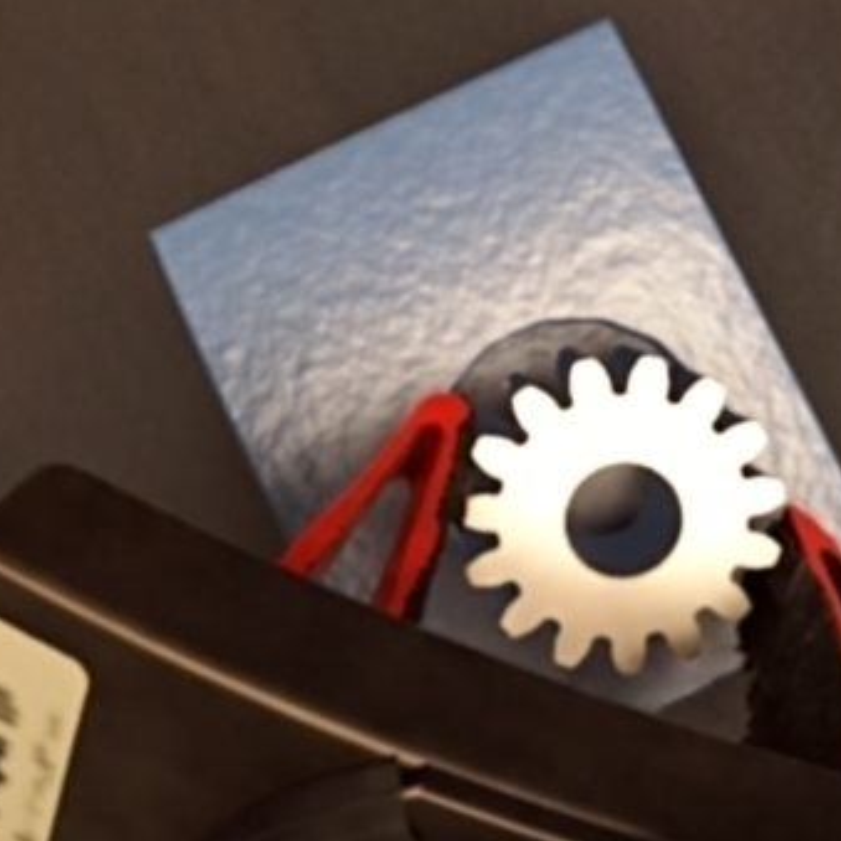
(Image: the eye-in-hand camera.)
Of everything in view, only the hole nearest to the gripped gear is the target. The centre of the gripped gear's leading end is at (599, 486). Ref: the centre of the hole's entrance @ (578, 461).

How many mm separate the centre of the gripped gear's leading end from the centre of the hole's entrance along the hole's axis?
Hard to tell when looking along the axis: probably 0 to 6 mm. A side view would help.

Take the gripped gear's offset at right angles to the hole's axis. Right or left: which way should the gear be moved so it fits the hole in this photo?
left
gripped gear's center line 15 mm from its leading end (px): (613, 505)
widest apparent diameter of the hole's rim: 292 px
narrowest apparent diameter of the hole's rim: 286 px

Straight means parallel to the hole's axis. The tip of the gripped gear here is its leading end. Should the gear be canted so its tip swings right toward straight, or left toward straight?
Right

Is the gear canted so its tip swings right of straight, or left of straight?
Left
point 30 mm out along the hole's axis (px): (592, 474)
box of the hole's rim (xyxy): [431, 316, 722, 603]
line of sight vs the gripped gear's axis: 12 degrees

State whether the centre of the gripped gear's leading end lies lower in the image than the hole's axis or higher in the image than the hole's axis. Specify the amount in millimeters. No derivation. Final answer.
3.4 mm lower

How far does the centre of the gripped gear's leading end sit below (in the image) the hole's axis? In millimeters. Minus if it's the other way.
3.4
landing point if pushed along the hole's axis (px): (597, 484)

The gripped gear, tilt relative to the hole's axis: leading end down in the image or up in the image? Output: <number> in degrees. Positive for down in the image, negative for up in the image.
-6

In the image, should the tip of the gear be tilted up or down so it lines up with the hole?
down
